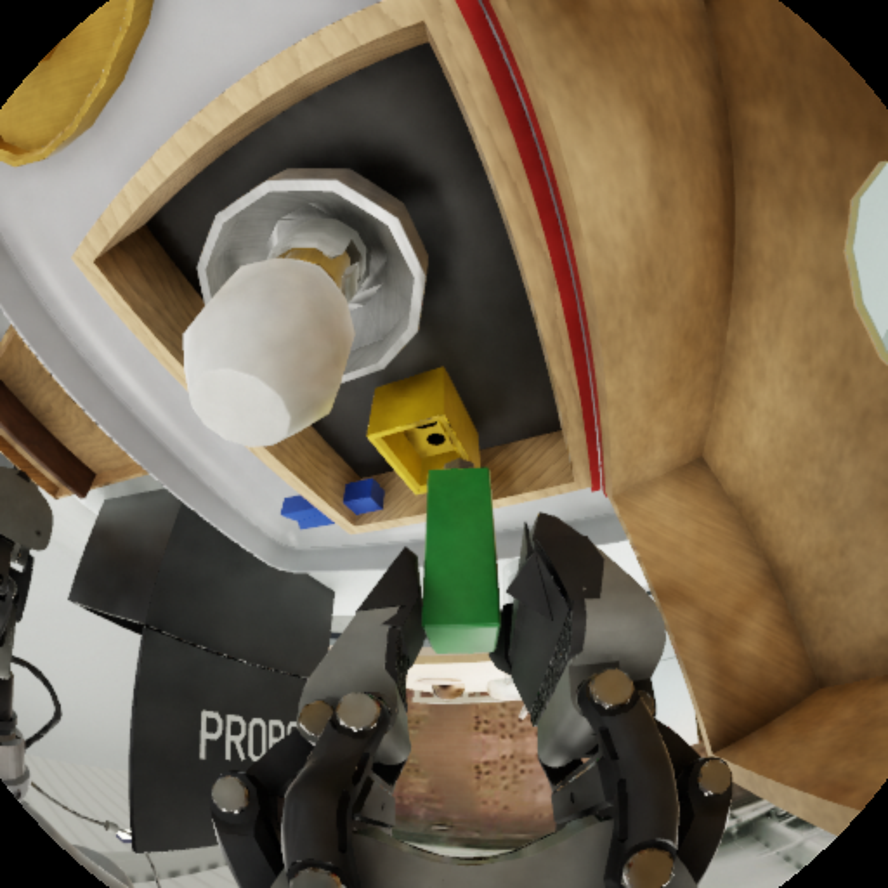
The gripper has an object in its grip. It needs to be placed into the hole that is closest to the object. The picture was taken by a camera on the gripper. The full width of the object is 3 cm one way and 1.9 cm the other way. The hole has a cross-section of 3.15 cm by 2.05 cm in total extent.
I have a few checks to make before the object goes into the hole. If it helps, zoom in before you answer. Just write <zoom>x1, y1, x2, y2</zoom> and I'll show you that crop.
<zoom>250, 350, 610, 710</zoom>
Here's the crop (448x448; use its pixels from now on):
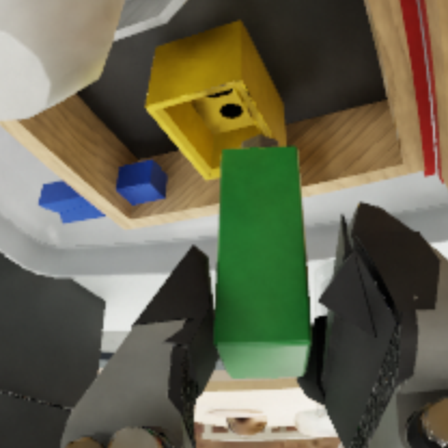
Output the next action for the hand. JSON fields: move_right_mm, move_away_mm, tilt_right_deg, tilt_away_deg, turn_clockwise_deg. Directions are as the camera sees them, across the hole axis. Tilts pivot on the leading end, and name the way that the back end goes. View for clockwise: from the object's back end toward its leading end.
{"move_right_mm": -11.0, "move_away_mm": -3.4, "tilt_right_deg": 1, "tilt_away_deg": 4, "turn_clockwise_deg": -17}
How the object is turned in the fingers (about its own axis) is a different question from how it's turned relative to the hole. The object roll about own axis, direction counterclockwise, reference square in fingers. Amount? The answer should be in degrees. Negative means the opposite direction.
1.6
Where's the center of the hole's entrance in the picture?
[221, 137]
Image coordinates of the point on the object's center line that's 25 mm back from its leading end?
[262, 239]
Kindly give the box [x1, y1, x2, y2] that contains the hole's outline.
[156, 89, 278, 175]
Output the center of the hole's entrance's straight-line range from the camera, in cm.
13.2 cm
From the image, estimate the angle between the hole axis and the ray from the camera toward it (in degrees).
53.0°
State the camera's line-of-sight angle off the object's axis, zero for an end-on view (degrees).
51.5°
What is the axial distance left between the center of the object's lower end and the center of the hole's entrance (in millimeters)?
5.0 mm
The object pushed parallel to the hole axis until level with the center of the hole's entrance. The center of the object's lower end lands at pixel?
[260, 144]
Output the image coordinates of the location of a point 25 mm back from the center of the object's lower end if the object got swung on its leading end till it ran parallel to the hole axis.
[263, 242]
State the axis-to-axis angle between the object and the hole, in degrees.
4.2°
